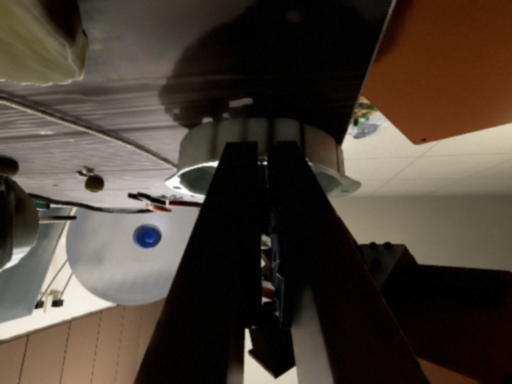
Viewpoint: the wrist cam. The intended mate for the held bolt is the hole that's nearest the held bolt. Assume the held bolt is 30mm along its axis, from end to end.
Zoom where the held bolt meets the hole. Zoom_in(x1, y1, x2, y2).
zoom_in(220, 120, 350, 250)
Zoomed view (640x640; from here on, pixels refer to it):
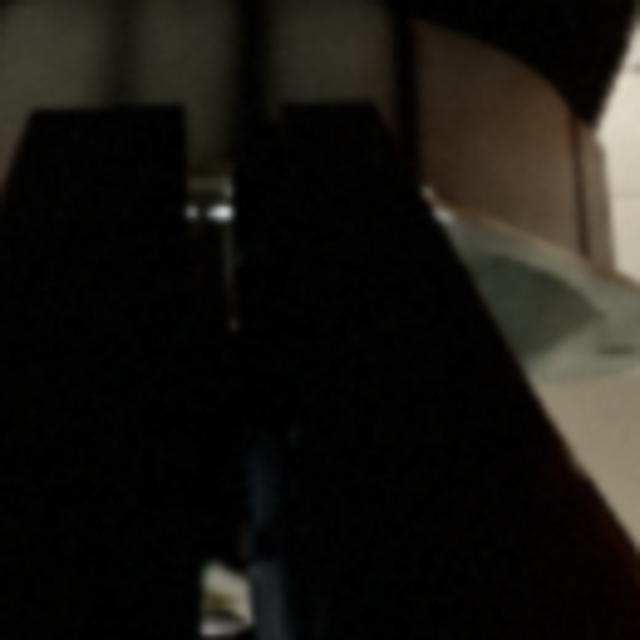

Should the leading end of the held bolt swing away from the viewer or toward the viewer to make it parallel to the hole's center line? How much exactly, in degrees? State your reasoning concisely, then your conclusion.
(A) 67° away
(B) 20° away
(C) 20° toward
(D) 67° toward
If it were straight, the held bolt would be seen about 72° from end-on
It's seen about 52° from end-on
Its rear end leans 72 - 52 = 20° toward the viewer, so its leading end points away from the viewer
=> C

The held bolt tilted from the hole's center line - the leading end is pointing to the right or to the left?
left

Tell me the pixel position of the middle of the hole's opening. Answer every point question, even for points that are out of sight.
(202, 200)

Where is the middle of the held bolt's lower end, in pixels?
(200, 225)

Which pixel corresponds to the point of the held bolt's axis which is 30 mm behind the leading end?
(213, 619)

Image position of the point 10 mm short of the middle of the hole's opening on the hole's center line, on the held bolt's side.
(199, 332)

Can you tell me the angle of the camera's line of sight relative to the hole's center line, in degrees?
71°

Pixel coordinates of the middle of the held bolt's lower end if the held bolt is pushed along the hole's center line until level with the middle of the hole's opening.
(200, 200)

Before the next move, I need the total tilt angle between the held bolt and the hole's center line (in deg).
20°
